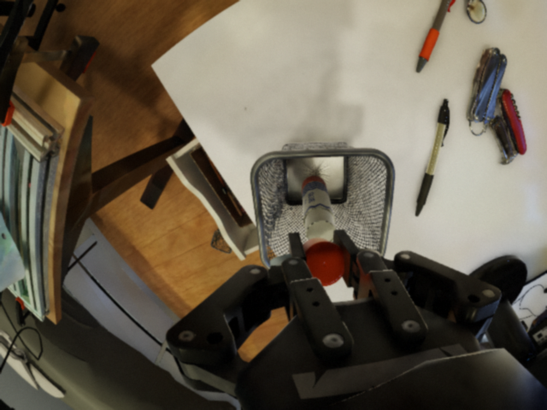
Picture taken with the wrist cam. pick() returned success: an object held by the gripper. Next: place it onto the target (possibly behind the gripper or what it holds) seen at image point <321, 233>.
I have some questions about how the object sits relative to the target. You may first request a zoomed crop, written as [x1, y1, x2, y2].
[250, 180, 380, 310]
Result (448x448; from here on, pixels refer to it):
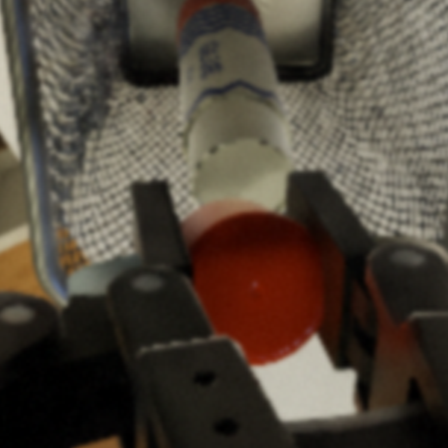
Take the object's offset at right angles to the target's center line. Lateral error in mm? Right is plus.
-4.6 mm
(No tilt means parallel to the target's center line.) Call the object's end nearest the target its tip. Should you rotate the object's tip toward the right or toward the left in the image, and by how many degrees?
Toward the right, 10°
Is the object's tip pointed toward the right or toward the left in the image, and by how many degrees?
Toward the left, 10°
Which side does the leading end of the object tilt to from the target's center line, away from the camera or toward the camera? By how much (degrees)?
away, 27°
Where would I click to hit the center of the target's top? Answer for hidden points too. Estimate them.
(243, 185)
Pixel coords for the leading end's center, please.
(230, 268)
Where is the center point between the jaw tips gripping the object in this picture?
(227, 225)
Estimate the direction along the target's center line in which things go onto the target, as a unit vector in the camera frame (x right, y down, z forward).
[0.09, -0.42, 0.90]
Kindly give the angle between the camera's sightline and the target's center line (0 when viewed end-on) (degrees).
32°
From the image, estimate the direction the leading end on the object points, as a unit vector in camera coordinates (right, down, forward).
[-0.01, 0.04, 1.00]
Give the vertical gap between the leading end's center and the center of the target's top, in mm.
29.6 mm
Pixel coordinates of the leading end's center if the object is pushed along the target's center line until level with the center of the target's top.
(223, 187)
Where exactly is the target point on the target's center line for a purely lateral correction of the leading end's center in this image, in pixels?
(254, 265)
